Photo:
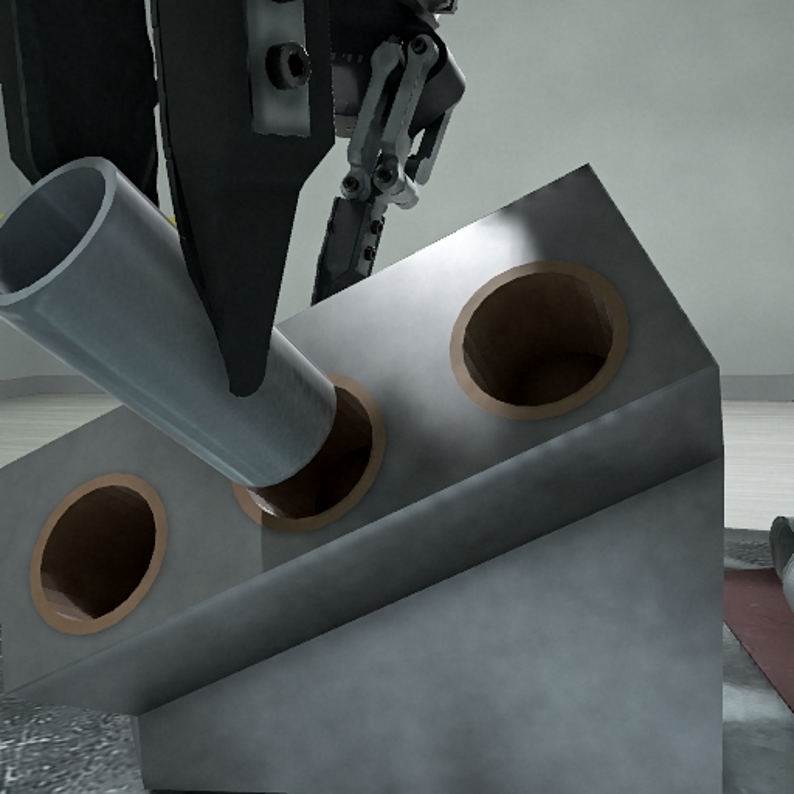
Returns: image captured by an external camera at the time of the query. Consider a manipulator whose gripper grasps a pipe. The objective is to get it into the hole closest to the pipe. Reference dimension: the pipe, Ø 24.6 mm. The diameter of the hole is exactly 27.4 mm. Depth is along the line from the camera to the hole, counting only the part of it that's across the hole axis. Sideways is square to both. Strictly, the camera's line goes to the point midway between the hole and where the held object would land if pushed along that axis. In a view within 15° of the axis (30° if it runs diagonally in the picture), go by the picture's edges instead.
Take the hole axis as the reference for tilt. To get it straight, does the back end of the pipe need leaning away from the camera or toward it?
Toward the camera
